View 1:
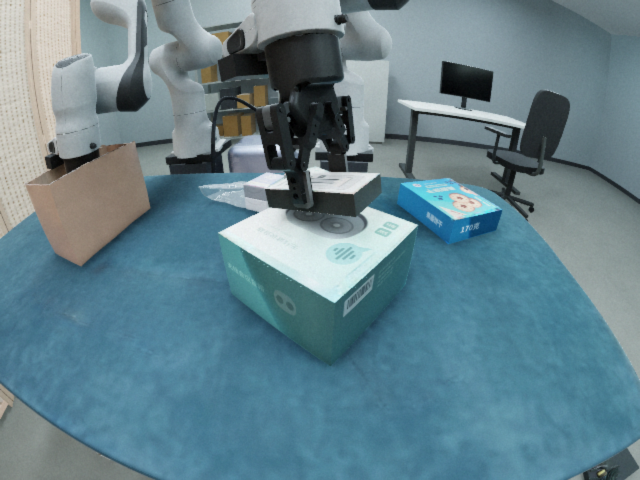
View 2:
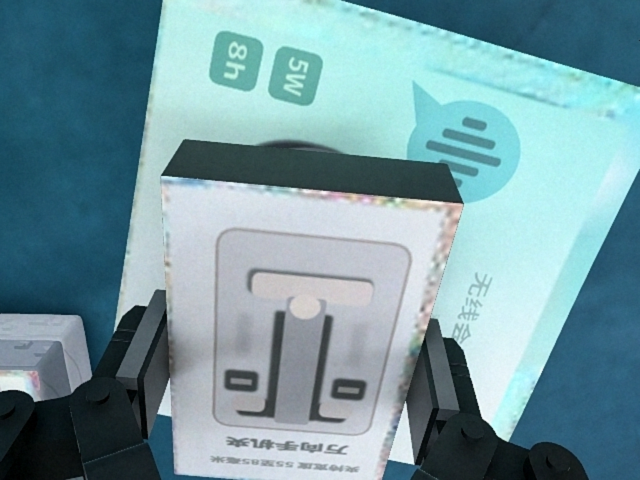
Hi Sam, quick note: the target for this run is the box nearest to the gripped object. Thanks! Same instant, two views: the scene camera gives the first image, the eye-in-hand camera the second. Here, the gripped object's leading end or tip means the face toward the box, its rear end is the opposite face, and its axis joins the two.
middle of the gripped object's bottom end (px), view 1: (324, 200)
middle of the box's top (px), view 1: (320, 227)
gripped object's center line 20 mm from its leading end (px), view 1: (322, 183)
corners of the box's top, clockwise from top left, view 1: (216, 232), (312, 187), (419, 224), (335, 304)
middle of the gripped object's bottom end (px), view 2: (298, 311)
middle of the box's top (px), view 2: (357, 266)
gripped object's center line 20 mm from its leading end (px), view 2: (294, 356)
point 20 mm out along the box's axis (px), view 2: (362, 292)
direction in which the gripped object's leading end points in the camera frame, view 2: [0.03, -0.53, 0.85]
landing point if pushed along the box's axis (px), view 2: (300, 279)
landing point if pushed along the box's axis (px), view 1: (324, 218)
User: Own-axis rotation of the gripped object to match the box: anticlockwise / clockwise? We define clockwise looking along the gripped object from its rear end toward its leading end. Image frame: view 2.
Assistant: clockwise
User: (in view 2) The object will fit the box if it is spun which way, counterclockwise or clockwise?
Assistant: clockwise
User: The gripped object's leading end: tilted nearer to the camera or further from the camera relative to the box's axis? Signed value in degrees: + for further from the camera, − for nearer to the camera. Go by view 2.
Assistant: -10
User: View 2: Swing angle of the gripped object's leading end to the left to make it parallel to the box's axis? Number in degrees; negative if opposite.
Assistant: 2
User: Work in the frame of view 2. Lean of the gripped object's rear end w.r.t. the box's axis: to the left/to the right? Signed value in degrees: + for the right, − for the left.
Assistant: -2
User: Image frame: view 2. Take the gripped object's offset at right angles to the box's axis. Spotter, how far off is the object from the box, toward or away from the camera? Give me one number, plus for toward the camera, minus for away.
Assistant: -4.2 mm
